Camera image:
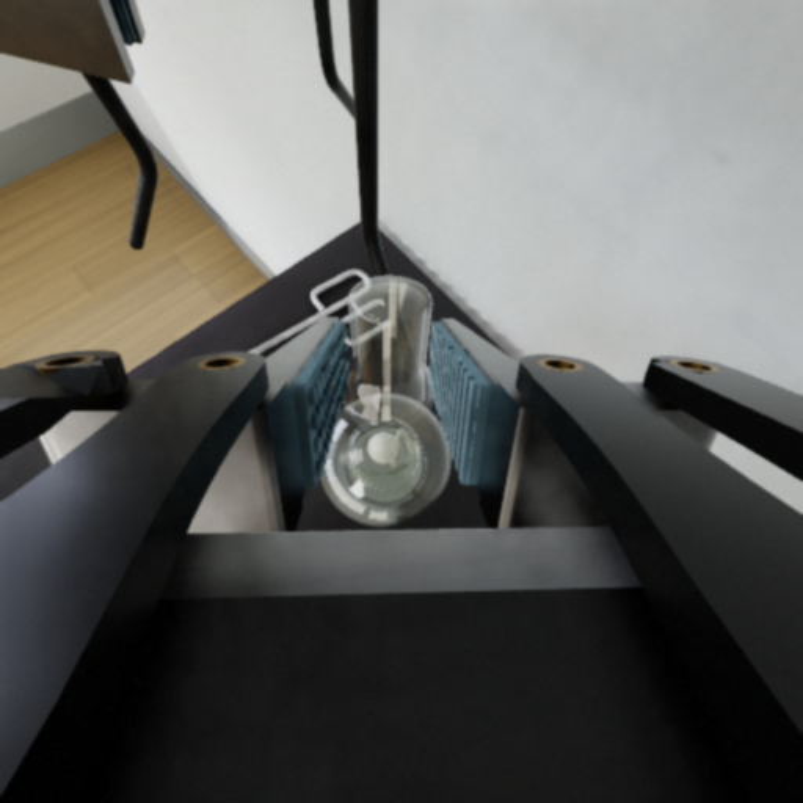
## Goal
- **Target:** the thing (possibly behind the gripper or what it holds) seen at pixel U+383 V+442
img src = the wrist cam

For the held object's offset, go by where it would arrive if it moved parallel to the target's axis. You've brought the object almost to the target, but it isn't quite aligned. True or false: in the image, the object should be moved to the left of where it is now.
True
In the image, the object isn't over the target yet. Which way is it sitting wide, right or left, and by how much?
Right, 3.3 mm
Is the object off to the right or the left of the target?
It's off to the right.
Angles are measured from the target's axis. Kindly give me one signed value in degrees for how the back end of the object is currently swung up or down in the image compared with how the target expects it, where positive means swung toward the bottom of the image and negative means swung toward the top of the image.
-26°
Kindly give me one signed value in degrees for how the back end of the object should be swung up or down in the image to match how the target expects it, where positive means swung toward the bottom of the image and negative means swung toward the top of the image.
+26°
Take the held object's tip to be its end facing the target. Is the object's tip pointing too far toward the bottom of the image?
Yes
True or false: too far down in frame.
False
